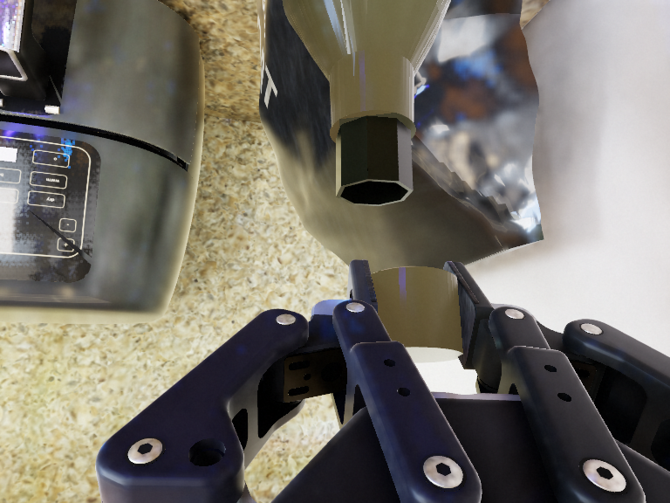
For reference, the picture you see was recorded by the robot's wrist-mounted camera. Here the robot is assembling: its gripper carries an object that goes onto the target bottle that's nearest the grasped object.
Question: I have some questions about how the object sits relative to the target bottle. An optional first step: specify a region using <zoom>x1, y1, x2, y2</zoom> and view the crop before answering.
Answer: <zoom>270, 160, 550, 440</zoom>
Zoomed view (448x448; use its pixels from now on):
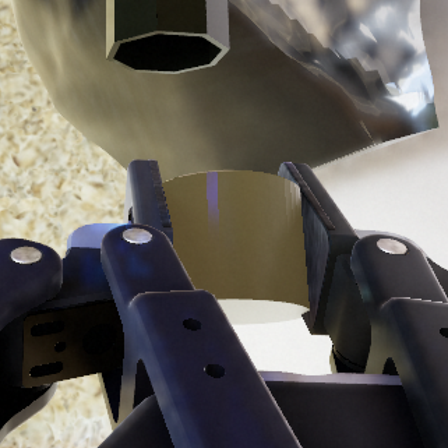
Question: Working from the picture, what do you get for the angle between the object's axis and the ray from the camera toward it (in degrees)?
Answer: 72
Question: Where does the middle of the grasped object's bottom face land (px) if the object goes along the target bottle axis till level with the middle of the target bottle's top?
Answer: [219, 66]
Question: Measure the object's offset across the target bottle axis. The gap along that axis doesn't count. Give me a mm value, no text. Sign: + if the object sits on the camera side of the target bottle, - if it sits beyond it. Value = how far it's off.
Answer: -9.3
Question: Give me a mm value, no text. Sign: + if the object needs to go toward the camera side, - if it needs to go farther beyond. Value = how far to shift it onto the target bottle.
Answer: 9.3
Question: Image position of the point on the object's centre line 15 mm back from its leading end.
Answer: [227, 262]
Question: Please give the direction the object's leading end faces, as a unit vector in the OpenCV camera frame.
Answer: [0.02, -0.93, 0.37]
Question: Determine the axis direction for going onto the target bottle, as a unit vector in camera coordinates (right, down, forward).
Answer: [0.00, -0.97, 0.23]
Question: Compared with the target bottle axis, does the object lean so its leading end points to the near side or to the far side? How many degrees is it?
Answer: 9° to the far side
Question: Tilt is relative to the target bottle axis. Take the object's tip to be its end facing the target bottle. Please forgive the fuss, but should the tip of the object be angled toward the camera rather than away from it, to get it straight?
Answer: Yes
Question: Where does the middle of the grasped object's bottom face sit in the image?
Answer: [224, 194]
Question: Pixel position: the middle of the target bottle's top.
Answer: [167, 54]
